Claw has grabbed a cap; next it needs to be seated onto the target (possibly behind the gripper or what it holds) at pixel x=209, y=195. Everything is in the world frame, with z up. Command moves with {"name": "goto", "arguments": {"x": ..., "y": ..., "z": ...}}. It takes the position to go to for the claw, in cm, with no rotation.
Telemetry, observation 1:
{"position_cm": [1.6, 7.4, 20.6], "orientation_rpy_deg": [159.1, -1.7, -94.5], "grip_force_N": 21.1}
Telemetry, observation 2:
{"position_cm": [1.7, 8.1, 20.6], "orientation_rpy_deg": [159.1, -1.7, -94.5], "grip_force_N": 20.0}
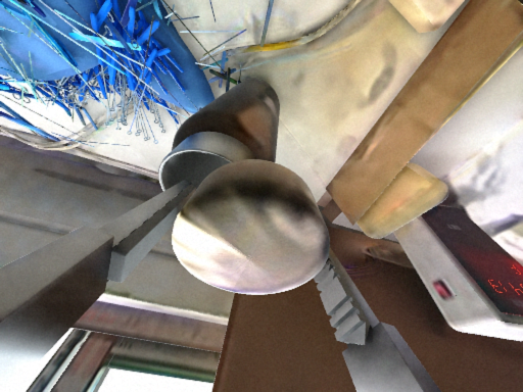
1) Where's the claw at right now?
[1.7, 8.1, 20.6]
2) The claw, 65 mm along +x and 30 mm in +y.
{"name": "goto", "arguments": {"x": 8.2, "y": 11.1, "z": 20.6}}
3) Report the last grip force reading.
20.0 N
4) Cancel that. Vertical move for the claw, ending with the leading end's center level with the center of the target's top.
{"name": "goto", "arguments": {"x": 1.7, "y": 8.1, "z": 19.9}}
